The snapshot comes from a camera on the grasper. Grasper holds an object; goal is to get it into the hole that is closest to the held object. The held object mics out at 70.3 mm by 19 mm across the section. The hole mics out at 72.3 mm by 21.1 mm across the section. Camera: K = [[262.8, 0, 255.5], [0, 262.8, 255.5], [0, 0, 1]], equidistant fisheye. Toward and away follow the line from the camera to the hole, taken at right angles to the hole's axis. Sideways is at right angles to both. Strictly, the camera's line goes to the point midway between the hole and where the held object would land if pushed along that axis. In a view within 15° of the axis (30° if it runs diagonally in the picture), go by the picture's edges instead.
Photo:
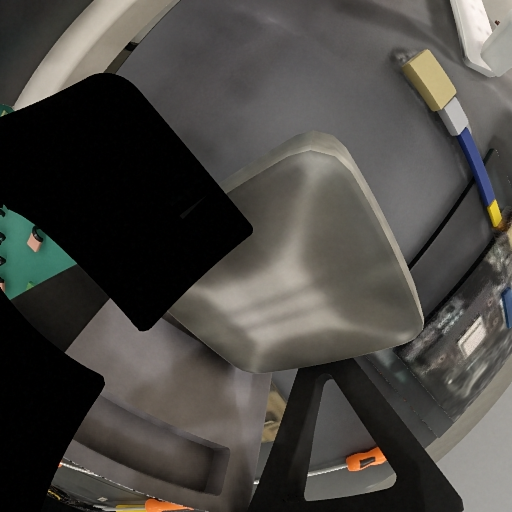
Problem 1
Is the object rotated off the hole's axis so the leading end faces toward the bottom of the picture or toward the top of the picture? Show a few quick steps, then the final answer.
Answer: Leading end at [197, 313]
50 mm back along its center line: [310, 273]
If it were straight, that would be at [285, 236]
The difference has a component of 44.9 px toward the bottom of the picture
At about 3.48 px/mm, that's 44.9 / 3.48 = 12.9 mm
Its rear end leans asin(12.9 / 50) = 15° that way, so its leading end points toward the top of the picture
Answer: Up
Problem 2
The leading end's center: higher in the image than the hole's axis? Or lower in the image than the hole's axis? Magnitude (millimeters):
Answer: 2.2 mm lower
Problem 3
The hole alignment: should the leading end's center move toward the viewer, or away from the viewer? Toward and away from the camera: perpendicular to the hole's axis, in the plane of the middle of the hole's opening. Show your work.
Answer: Leading end at [197, 313], hole at [190, 313]
Gap along the axis ≈ 11.5 mm
Pushed straight in, it lands at [184, 324]
Its miss has a component of 11.7 px toward the viewer
Scale that way ≈ 1.78 px/mm
Offset = 11.7 / 1.78 = 6.6 mm
Answer: Away
